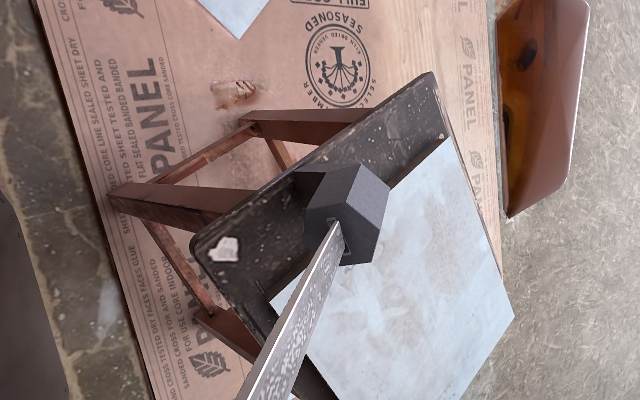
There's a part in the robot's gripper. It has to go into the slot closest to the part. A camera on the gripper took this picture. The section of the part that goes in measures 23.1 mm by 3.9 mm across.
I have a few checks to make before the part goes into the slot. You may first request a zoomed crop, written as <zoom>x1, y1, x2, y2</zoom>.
<zoom>240, 160, 410, 330</zoom>
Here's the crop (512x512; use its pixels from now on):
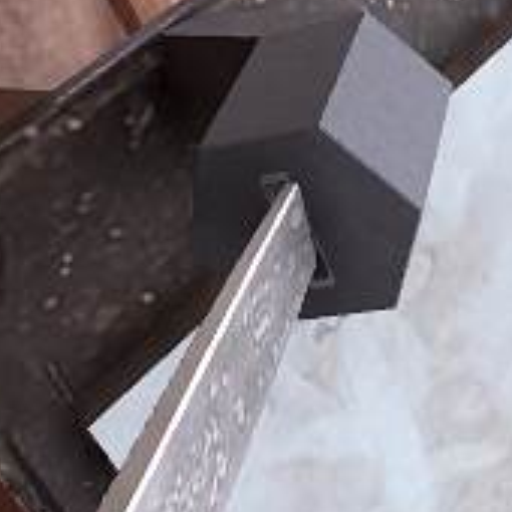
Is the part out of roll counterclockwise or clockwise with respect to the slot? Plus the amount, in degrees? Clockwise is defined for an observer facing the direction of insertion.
Clockwise, 11°
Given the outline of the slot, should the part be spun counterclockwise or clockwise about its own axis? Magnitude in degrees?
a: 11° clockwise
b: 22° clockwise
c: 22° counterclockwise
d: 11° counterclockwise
d
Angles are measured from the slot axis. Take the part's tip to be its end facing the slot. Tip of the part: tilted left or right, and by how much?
Right by 3°
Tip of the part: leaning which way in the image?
Right
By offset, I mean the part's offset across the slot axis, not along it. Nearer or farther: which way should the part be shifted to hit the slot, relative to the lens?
Farther
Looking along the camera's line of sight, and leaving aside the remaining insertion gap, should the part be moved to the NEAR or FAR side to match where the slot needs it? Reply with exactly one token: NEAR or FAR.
FAR
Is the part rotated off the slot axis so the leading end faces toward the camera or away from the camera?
Toward
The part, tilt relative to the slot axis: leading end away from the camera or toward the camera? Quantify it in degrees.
Toward, 4°
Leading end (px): (300, 224)
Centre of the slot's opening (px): (298, 231)
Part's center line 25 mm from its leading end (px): (258, 316)
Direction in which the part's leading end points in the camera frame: [0.33, -0.56, 0.76]
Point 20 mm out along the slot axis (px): (272, 298)
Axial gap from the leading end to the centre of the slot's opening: 5.2 mm
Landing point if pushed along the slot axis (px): (306, 208)
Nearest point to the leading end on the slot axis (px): (291, 248)
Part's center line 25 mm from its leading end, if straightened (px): (266, 311)
